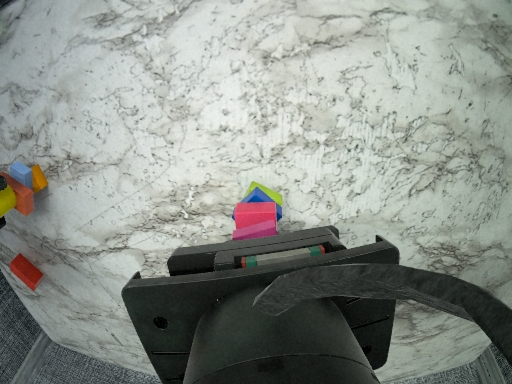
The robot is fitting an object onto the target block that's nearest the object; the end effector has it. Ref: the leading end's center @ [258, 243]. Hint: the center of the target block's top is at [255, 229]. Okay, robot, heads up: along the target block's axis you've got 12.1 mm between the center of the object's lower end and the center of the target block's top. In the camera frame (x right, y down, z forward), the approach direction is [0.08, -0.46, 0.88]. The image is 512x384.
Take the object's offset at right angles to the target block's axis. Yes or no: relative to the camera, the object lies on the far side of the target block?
Yes
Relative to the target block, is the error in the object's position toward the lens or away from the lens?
Away from the lens
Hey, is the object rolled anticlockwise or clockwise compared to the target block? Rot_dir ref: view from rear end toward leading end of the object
anticlockwise
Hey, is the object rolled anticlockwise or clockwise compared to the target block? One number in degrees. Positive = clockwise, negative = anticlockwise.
-12
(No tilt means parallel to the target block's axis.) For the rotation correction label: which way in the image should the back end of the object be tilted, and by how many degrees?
Left, 5°
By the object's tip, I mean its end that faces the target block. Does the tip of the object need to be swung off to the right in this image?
Yes.
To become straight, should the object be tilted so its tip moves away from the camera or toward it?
It should be tilted so its tip moves toward the camera.
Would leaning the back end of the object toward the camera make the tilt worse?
Yes
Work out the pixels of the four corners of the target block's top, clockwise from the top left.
[233, 212], [275, 211], [277, 244], [237, 244]
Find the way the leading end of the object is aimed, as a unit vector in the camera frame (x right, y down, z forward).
[-0.05, -0.23, 0.97]
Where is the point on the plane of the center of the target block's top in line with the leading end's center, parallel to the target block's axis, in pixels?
[259, 233]
